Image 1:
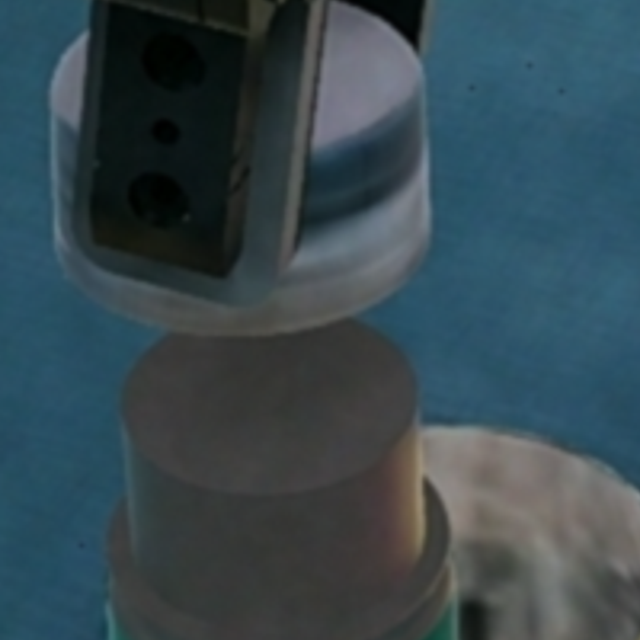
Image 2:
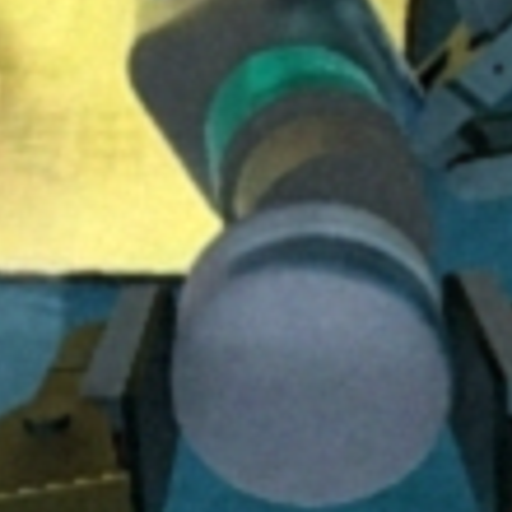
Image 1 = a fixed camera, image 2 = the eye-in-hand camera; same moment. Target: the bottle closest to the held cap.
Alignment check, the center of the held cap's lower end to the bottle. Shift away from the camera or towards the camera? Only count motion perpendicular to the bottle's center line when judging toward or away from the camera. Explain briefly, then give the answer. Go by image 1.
Image 1: leading end at (242, 239), bottle at (269, 396)
Image 2: leading end at (308, 316), bottle at (341, 243)
Let g be the gap along the axis, d the offset away from image 1's camera, and s the offset to the right in image 1
s ≈ -1.7 mm
In image 1 it looks 16.6 mm out along the axis: 0.78 g + 0.62 d = 16.6
In image 2 it looks -8.6 mm across the axis (right is positive): -1.0 d - 0.08 s = -8.6
Solving: g = 14.3 mm, d = 8.7 mm
Answer: Towards
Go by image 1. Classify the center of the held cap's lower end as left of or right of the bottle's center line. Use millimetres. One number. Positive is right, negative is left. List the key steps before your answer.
Leading end at (242, 239), bottle at (269, 396)
Gap along the axis ≈ 14.3 mm
Pushed straight on, it lands at (250, 346)
Its miss has a component of 16.1 px left
Scale that way ≈ 9.43 px/mm
Offset = 16.1 / 9.43 = 1.7 mm
Answer: -1.7
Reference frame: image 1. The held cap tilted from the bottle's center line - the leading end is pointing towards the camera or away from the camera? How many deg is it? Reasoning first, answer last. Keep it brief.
If it were straight, the held cap would be seen about 53° from end-on
It's seen about 59° from end-on
Its rear end leans 59 - 53 = 6° away from the camera, so its leading end points towards the camera
Answer: 6 degrees towards
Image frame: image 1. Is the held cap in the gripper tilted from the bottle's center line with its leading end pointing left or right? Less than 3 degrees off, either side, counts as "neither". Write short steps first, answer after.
Leading end at (242, 239)
10 mm back along its center line: (240, 157)
If it were straight, that would be at (237, 163)
The difference has a component of 2.5 px right
At about 9.62 px/mm, that's 2.5 / 9.62 = 0.3 mm
Its rear end leans asin(0.3 / 10) = 2° that way, so its leading end points left
Answer: neither
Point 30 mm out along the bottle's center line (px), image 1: (254, 167)
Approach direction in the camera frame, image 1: [0.05, 0.76, 0.65]
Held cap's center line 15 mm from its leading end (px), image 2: (311, 372)
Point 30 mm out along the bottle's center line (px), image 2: (376, 337)
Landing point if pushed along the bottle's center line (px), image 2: (296, 273)
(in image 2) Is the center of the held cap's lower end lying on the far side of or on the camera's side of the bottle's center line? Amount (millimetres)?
2.8 mm to the far side
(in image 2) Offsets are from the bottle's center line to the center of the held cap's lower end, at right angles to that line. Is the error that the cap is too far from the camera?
Yes
